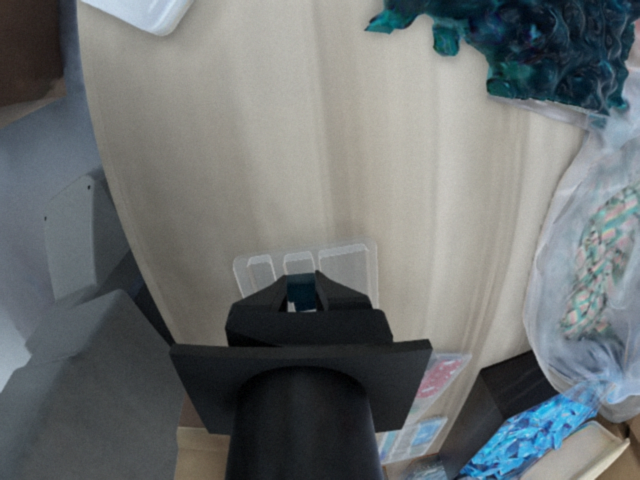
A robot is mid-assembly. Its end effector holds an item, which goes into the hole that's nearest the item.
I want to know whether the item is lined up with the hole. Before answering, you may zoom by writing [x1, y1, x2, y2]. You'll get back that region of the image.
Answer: [250, 260, 350, 360]
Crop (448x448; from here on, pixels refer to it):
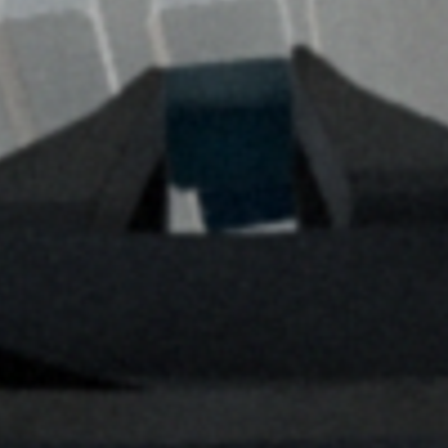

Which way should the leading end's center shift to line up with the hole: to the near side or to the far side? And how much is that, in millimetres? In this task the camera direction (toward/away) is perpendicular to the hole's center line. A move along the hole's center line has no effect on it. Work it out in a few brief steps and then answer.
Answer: Leading end at (227, 102), hole at (225, 61)
Gap along the axis ≈ 7.9 mm
Pushed straight in, it lands at (225, 73)
Its miss has a component of 11.9 px to the far side
Scale that way ≈ 5.13 px/mm
Offset = 11.9 / 5.13 = 2.3 mm
So: near side, 2.3 mm

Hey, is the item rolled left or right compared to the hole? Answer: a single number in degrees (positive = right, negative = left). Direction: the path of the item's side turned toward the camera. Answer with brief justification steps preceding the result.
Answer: Across its leading end, its midline runs from (163, 108) to (291, 96)
Matched to the hole, that would run from (164, 112) to (291, 91)
So it's rolled about 6° right
So: 6

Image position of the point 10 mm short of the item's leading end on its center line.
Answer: (232, 148)

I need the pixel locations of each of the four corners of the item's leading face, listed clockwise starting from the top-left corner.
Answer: (157, 60), (290, 48), (293, 140), (168, 152)

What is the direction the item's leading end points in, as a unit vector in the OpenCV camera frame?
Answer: [-0.12, -0.59, 0.80]
